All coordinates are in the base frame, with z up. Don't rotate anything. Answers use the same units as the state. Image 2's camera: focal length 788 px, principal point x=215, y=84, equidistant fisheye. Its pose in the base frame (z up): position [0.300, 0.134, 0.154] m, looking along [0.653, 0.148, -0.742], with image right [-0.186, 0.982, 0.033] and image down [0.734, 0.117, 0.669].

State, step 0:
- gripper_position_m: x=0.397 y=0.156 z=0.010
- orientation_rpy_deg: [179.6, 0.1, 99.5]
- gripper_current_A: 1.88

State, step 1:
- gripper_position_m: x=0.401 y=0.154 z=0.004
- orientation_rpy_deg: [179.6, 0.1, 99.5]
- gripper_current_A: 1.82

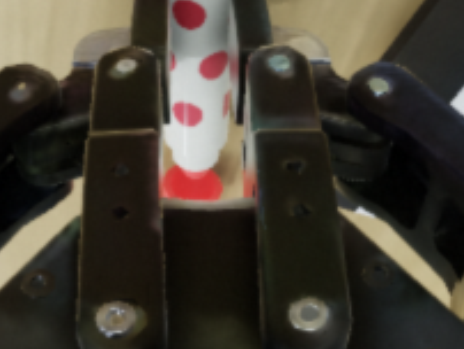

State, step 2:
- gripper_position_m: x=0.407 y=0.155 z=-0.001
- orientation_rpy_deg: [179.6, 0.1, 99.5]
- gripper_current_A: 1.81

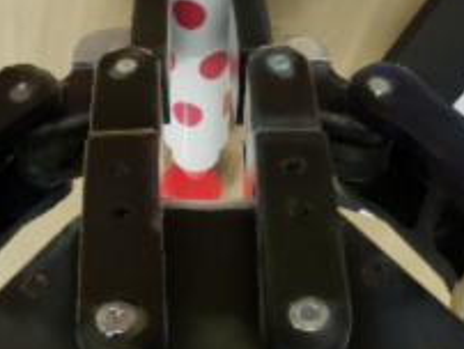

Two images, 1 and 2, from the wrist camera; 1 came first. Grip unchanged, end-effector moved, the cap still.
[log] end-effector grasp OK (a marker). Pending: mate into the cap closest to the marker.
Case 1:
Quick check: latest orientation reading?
[179.6, 0.1, 99.5]
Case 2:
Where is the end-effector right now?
x=0.407 y=0.155 z=-0.001
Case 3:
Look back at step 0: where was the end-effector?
x=0.397 y=0.156 z=0.010
